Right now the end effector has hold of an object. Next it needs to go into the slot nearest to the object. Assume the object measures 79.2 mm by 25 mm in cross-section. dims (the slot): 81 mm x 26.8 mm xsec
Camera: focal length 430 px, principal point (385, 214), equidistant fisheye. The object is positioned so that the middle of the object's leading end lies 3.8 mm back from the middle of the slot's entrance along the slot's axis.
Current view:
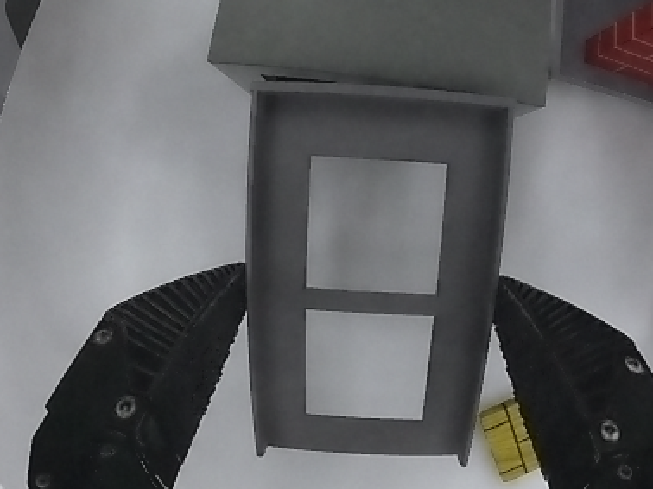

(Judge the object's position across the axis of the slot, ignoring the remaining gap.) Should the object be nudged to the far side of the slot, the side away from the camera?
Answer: Yes
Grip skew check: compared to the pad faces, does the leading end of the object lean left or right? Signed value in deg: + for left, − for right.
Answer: 0
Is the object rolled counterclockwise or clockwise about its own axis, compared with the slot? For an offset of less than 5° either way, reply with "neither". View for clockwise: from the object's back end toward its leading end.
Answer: neither
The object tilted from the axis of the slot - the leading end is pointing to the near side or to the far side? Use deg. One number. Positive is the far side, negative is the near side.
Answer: -4
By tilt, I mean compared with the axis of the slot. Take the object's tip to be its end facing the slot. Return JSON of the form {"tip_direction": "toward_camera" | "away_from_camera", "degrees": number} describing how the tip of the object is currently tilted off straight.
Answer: {"tip_direction": "toward_camera", "degrees": 4}
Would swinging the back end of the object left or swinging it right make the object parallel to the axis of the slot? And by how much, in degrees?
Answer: left, 4°
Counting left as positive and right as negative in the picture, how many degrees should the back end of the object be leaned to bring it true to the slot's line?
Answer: 4°
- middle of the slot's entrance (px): (373, 94)
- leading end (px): (383, 91)
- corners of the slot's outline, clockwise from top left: (260, 74), (488, 105), (469, 116), (274, 90)
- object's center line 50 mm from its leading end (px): (373, 247)
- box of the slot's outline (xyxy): [260, 74, 488, 116]
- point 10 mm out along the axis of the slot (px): (369, 120)
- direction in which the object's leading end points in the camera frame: [0.06, -0.99, -0.14]
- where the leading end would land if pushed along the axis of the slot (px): (385, 80)
